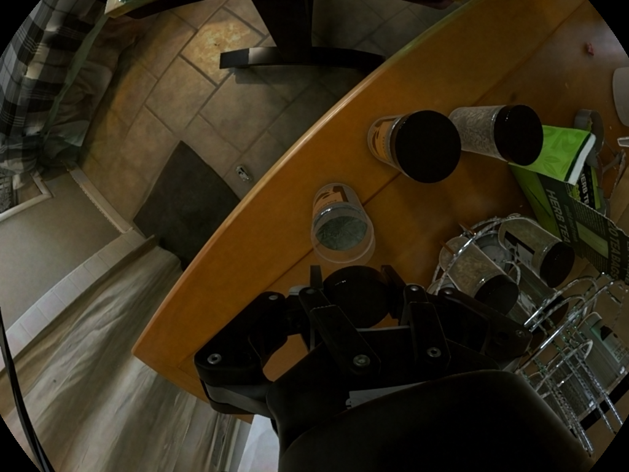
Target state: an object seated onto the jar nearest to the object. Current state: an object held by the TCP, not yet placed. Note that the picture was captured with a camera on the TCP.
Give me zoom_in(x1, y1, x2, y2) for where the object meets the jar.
zoom_in(260, 170, 430, 340)
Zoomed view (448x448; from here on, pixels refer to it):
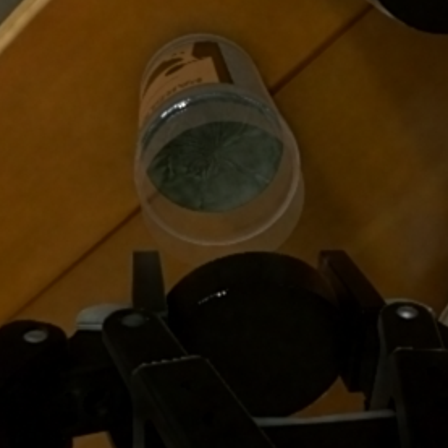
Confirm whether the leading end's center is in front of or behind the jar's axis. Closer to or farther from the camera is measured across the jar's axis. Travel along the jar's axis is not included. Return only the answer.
behind
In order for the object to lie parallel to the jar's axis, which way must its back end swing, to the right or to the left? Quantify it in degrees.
1° left
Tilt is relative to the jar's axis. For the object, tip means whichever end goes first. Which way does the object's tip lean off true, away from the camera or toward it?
Toward
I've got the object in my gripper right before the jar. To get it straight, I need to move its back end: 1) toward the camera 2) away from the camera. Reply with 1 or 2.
1
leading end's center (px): [247, 327]
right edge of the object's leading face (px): [337, 307]
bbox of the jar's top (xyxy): [134, 93, 300, 247]
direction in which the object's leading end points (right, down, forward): [0.00, -0.46, 0.89]
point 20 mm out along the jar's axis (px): [225, 210]
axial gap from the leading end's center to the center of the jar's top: 30.3 mm
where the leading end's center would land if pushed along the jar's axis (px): [234, 260]
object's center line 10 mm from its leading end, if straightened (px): [252, 354]
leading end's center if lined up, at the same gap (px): [229, 232]
